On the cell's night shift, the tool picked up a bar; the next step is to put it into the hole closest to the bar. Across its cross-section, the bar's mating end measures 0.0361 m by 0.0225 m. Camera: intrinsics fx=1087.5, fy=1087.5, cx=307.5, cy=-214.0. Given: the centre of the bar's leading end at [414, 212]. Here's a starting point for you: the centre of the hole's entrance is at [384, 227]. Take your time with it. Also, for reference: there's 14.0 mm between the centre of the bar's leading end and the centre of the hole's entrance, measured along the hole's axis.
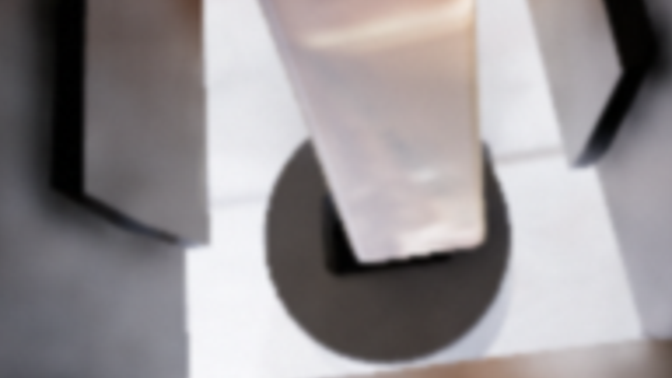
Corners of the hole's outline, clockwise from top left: [318, 195], [441, 178], [454, 261], [325, 277]
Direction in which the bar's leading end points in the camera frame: [0.14, 0.60, 0.79]
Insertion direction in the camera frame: [0.16, 0.61, 0.78]
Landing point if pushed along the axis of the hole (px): [418, 227]
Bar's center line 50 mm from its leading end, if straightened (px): [396, 149]

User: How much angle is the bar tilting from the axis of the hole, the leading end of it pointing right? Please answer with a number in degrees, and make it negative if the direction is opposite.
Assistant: -1.2

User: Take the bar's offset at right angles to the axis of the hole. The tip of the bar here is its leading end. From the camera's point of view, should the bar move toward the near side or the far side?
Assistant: Toward the far side.

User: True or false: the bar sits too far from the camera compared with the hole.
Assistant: False

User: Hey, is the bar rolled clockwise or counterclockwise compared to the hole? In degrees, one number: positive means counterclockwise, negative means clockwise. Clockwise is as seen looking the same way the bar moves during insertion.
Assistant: 2.0

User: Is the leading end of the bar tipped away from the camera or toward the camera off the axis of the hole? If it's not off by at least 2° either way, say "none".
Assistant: none
